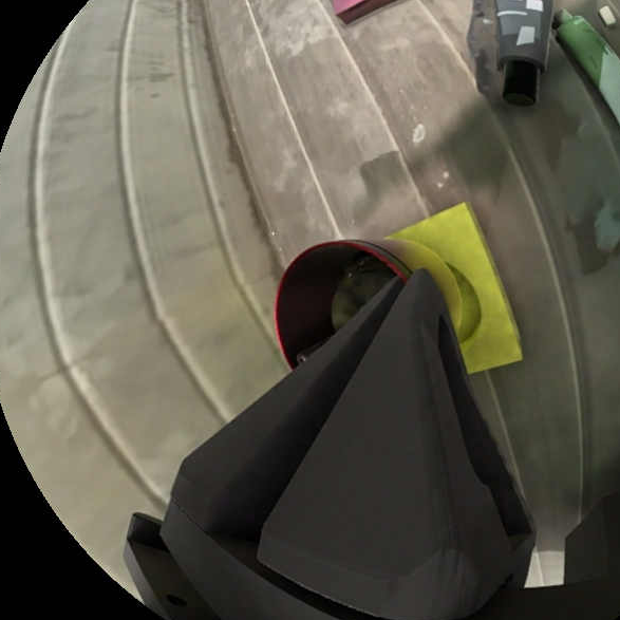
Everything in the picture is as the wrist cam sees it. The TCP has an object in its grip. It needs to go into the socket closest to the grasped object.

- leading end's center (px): (396, 305)
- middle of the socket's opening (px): (421, 314)
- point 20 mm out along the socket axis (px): (411, 329)
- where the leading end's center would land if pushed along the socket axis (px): (408, 292)

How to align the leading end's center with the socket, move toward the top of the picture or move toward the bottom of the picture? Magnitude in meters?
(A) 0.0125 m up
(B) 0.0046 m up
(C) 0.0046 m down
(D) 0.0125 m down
D

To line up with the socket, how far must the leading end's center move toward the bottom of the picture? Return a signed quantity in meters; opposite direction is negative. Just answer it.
0.0125

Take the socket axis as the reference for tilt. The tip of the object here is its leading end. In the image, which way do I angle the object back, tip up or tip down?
Tip up

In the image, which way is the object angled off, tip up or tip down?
Tip down

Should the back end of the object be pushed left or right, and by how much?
Right, 4°

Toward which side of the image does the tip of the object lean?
Right
